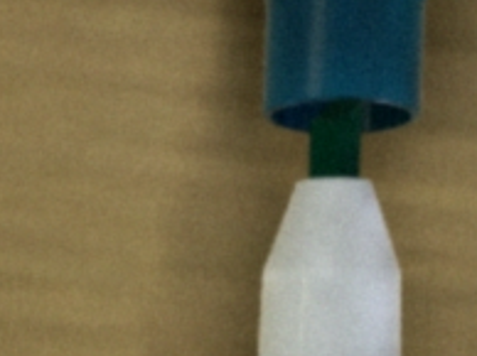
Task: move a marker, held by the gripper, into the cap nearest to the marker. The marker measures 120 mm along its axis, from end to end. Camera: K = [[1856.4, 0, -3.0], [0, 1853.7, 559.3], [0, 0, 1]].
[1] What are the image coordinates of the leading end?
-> (340, 96)

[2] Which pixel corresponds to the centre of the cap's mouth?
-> (340, 117)

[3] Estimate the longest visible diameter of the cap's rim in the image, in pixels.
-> 141 px

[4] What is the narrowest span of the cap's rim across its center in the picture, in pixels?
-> 33 px

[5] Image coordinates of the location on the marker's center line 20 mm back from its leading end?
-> (334, 324)

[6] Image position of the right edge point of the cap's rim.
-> (412, 116)

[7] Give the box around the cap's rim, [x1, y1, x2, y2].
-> [270, 99, 411, 133]

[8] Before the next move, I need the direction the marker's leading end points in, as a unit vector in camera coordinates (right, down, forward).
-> [0.01, -1.00, -0.08]

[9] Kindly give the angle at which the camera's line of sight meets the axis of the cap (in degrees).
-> 76°

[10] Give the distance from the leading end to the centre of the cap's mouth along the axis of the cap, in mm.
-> 0.5 mm

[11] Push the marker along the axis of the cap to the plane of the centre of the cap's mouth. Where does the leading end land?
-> (340, 90)

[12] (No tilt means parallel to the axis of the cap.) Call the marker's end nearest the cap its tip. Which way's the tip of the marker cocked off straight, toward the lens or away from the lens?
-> Toward

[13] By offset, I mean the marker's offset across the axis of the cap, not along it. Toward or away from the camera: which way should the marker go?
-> Away from the camera

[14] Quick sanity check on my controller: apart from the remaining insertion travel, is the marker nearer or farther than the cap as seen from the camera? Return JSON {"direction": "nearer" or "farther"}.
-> {"direction": "nearer"}

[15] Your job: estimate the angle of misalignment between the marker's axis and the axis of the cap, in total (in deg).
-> 5°
